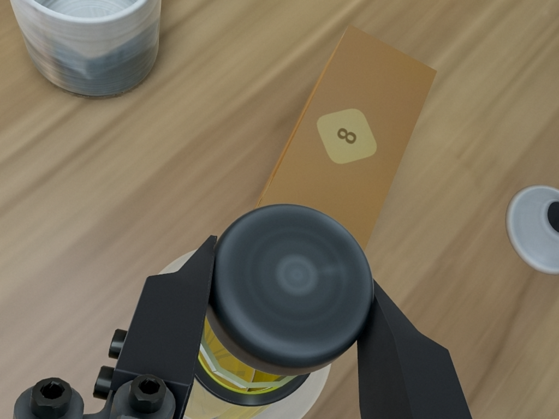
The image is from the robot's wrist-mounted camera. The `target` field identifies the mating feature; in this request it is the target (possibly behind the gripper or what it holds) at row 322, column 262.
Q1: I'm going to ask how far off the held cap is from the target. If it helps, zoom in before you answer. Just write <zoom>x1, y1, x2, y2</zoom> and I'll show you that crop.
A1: <zoom>90, 99, 410, 419</zoom>
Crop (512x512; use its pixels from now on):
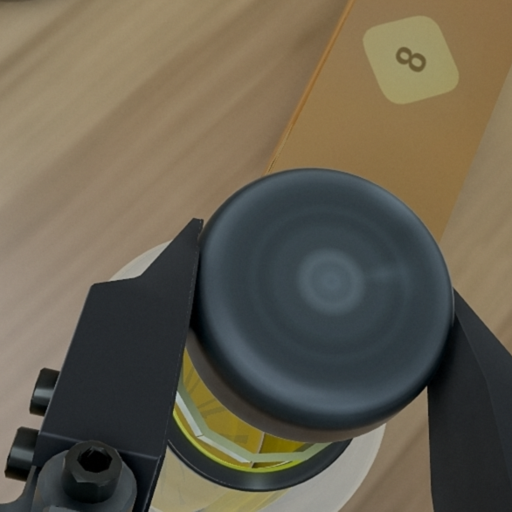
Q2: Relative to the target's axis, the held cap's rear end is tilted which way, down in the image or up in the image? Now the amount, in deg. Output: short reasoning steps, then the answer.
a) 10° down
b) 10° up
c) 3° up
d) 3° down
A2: Leading end at [309, 311]
10 mm back along its center line: [325, 289]
If it were straight, that would be at [324, 300]
The difference has a component of 11.6 px up in the image
At about 6.76 px/mm, that's 11.6 / 6.76 = 1.7 mm
Its rear end leans asin(1.7 / 10) = 10° that way, so its leading end points down in the image
Answer: b
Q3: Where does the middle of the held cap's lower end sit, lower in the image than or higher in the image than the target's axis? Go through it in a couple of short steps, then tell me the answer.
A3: Leading end at [309, 311], target at [276, 357]
Gap along the axis ≈ 17.2 mm
Pushed straight on, it lands at [287, 326]
Its miss has a component of 31.5 px up in the image
Scale that way ≈ 5.84 px/mm
Offset = 31.5 / 5.84 = 5.4 mm
Answer: Higher
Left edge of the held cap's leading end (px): [178, 305]
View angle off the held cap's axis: 23°
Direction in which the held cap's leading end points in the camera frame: [-0.23, 0.44, 0.87]
